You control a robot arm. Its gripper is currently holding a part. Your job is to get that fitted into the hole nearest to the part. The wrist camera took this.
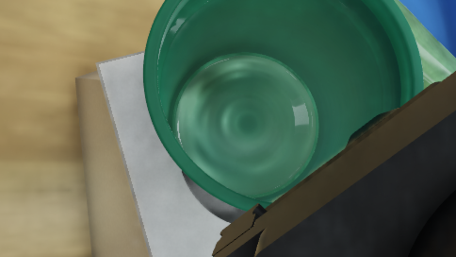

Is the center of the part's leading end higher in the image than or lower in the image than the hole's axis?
Higher
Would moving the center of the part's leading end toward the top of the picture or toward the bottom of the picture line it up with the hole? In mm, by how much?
Down, 7.3 mm
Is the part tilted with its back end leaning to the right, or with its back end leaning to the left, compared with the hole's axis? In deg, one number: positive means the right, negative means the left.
-1
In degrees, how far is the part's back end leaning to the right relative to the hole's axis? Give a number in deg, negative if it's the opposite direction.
-1
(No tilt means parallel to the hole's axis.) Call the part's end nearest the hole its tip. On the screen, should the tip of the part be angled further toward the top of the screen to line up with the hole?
Yes
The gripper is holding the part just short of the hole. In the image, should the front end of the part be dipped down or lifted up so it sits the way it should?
up
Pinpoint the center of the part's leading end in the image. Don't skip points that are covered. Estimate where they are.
(247, 124)
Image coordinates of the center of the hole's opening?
(260, 144)
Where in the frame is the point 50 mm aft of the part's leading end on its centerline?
(270, 95)
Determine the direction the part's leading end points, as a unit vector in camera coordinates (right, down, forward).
[-0.26, 0.27, 0.93]
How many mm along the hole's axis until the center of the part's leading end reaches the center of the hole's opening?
Can't tell exactly when looking along the axis: roughly 0 to 24 mm. A side view would help.
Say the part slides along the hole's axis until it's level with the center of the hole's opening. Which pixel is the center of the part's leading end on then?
(247, 124)
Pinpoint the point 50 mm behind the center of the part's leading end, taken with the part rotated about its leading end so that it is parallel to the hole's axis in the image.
(272, 99)
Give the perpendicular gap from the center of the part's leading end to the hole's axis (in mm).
9.2 mm
